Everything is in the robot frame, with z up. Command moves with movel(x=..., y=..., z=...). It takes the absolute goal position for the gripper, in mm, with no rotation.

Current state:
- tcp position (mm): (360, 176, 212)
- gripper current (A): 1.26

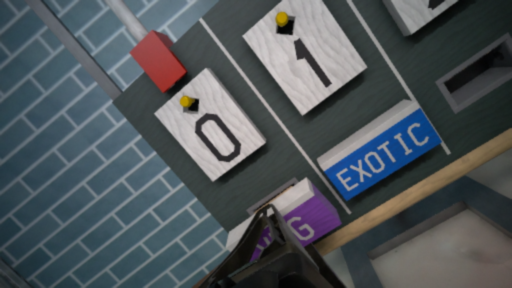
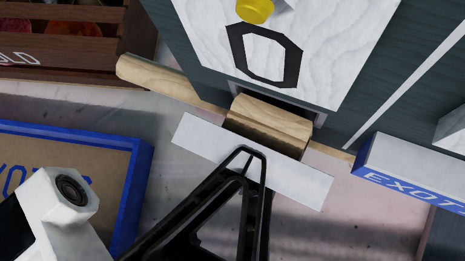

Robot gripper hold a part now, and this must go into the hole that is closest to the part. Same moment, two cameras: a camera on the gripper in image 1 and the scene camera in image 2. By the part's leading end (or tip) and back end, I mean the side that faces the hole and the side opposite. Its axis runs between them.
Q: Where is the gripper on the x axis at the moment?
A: 360
